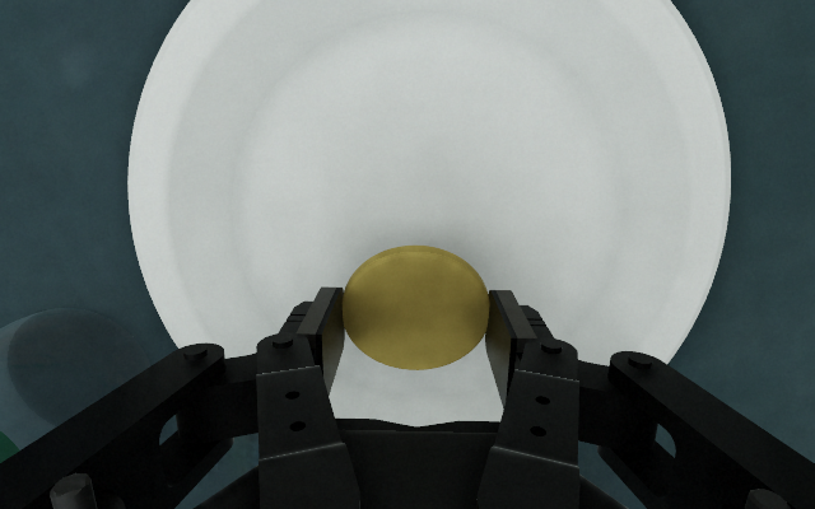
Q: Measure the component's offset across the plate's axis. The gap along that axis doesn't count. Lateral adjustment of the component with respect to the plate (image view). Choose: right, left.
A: Right
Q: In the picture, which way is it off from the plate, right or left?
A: left
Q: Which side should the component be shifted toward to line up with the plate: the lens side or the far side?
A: the lens side
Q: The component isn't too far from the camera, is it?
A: Yes, it is.
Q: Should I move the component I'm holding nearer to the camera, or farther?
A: I should move it nearer.
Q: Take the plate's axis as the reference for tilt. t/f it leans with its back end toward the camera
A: false
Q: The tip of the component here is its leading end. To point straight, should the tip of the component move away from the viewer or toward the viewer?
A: away
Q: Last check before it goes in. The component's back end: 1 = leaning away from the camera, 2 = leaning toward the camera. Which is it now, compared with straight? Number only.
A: 1
